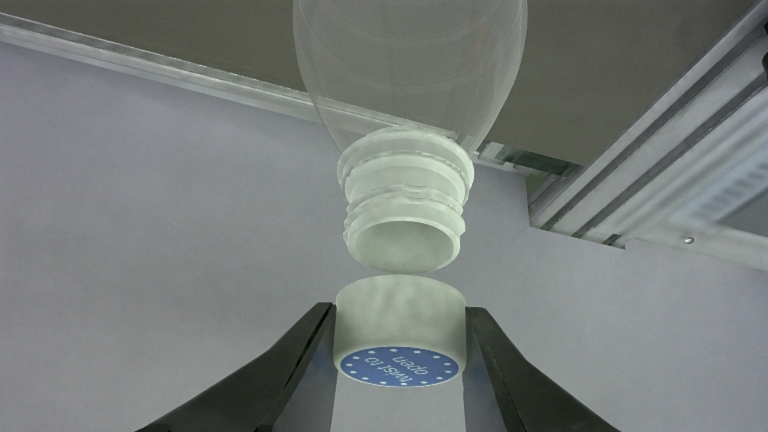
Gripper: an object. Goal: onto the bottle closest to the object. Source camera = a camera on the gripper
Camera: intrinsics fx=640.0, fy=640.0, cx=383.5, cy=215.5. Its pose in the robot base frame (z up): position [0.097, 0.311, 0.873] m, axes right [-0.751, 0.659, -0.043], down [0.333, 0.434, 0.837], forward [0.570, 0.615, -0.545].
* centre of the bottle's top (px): (403, 248)
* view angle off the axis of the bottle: 59.9°
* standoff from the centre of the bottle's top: 6 mm
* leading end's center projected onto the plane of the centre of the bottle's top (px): (401, 280)
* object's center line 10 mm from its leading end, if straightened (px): (399, 344)
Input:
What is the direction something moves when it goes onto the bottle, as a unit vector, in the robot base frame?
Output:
[0.00, 0.00, -1.00]
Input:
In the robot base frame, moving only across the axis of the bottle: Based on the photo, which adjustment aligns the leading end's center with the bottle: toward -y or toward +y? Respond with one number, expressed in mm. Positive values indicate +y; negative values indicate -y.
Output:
-11
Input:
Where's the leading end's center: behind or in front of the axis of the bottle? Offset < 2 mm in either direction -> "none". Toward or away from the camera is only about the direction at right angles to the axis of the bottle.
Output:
behind
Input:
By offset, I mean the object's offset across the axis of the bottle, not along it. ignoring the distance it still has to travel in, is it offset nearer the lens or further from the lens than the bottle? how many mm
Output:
further from the lens, 15 mm
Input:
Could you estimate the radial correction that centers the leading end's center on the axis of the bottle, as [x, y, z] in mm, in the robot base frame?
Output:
[-10.0, -11.2, 0.0]
